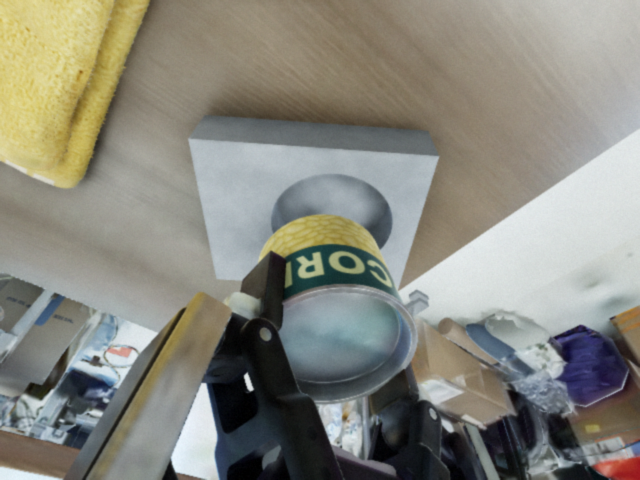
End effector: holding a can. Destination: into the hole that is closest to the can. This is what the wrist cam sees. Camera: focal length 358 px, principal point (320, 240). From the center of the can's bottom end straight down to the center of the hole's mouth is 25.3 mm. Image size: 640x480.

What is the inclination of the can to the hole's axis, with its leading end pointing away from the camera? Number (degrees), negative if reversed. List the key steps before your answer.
If it were straight, the can would be seen about 46° from end-on
It's seen about 37° from end-on
Its rear end leans 46 - 37 = 9° toward the camera, so its leading end points away from the camera
Final answer: 9
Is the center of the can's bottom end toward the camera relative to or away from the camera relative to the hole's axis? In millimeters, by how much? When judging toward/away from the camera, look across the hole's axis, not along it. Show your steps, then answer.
Leading end at (319, 268), hole at (331, 226)
Gap along the axis ≈ 25.3 mm
Pushed straight in, it lands at (321, 236)
Its miss has a component of 10.5 px away from the camera
Scale that way ≈ 1.35 px/mm
Offset = 10.5 / 1.35 = 7.8 mm
Final answer: away, 7.8 mm
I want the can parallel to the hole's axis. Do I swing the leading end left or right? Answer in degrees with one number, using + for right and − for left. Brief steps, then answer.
Leading end at (319, 268)
50 mm back along its center line: (333, 341)
If it were straight, that would be at (315, 355)
The difference has a component of 17.0 px right
At about 2.44 px/mm, that's 17.0 / 2.44 = 7.0 mm
Its rear end leans asin(7.0 / 50) = 8° that way, so its leading end points left
Final answer: 8
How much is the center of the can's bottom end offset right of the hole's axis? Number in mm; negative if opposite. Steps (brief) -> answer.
Leading end at (319, 268), hole at (331, 226)
Gap along the axis ≈ 25.3 mm
Pushed straight in, it lands at (321, 236)
Its miss has a component of 9.3 px left
Scale that way ≈ 1.76 px/mm
Offset = 9.3 / 1.76 = 5.3 mm
Final answer: -5.3
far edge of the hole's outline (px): (329, 268)
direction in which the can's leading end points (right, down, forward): [-0.11, -0.52, 0.85]
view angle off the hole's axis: 39°
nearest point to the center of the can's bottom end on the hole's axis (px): (330, 258)
